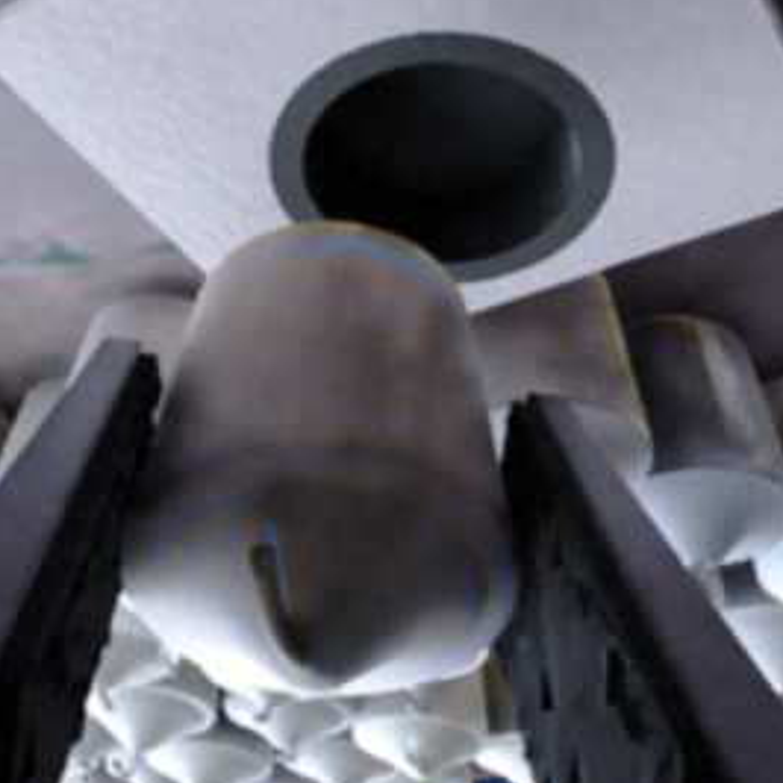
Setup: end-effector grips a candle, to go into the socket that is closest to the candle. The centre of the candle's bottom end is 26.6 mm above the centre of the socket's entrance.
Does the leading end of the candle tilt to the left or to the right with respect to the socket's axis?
left
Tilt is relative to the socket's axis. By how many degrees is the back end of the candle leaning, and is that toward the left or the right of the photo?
2°, toward the right.
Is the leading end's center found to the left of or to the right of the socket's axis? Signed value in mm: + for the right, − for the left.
-13.8
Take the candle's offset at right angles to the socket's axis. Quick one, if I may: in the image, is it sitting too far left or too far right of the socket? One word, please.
left
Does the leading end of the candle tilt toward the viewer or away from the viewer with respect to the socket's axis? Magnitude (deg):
9 degrees away
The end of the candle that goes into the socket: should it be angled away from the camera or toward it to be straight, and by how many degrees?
Toward the camera, 9°
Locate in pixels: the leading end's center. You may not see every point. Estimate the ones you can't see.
[331, 319]
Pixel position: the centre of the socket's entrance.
[439, 172]
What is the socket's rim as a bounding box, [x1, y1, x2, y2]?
[302, 63, 579, 263]
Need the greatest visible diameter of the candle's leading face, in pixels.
262
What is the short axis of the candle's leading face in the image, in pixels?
194
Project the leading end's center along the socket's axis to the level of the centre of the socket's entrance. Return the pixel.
[344, 174]
